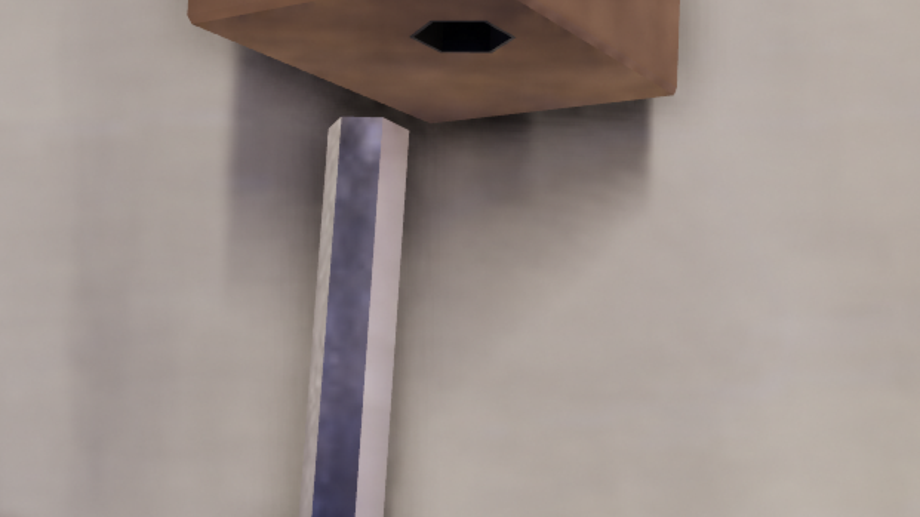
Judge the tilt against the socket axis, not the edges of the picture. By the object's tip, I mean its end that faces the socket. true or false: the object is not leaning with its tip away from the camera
false
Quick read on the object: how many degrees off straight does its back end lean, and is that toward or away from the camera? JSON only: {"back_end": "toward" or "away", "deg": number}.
{"back_end": "toward", "deg": 3}
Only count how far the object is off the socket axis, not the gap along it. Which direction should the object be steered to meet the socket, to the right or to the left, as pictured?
It should be steered to the right.
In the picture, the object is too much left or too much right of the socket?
Too much left
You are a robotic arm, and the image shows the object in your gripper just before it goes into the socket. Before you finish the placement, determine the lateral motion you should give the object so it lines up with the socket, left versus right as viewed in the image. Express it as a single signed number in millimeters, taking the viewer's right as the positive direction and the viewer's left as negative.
+5.9 mm
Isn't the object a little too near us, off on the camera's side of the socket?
No
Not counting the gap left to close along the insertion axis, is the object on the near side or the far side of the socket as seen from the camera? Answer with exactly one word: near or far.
far
